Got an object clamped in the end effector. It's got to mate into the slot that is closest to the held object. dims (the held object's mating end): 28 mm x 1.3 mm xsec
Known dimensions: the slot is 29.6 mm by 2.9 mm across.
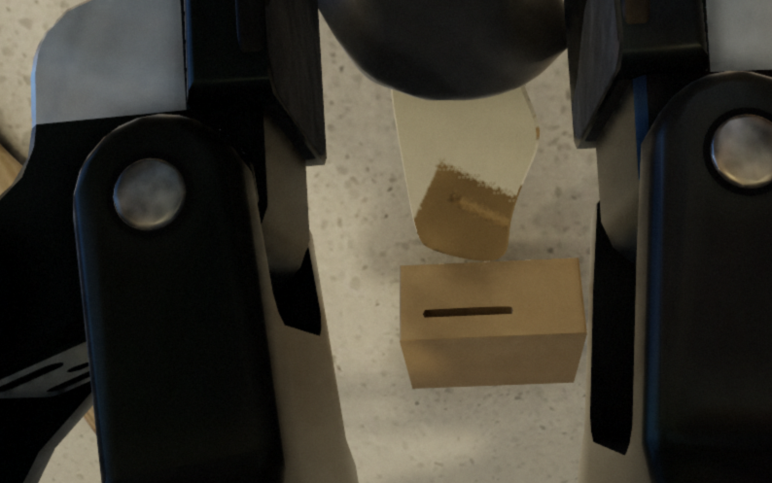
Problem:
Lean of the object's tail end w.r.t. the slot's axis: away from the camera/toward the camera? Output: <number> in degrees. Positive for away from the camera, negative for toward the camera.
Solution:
-15.1
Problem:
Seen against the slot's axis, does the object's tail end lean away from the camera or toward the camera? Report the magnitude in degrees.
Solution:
15.1 deg toward
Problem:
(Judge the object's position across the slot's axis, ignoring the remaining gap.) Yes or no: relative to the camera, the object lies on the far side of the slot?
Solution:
Yes
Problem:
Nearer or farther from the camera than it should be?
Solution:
farther
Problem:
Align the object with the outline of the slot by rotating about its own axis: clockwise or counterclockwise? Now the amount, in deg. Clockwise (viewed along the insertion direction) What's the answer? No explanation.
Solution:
14.1 deg counterclockwise
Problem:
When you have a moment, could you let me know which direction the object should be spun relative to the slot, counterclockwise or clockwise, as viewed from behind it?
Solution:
Counterclockwise
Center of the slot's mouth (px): (467, 311)
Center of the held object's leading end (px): (462, 256)
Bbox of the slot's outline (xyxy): [422, 306, 513, 317]
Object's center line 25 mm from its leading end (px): (460, 238)
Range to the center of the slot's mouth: 26.5 cm
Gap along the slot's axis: 6.1 mm
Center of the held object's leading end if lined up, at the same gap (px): (467, 303)
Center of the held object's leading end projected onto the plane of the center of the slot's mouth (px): (463, 265)
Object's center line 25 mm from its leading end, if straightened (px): (460, 218)
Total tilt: 15.1 deg
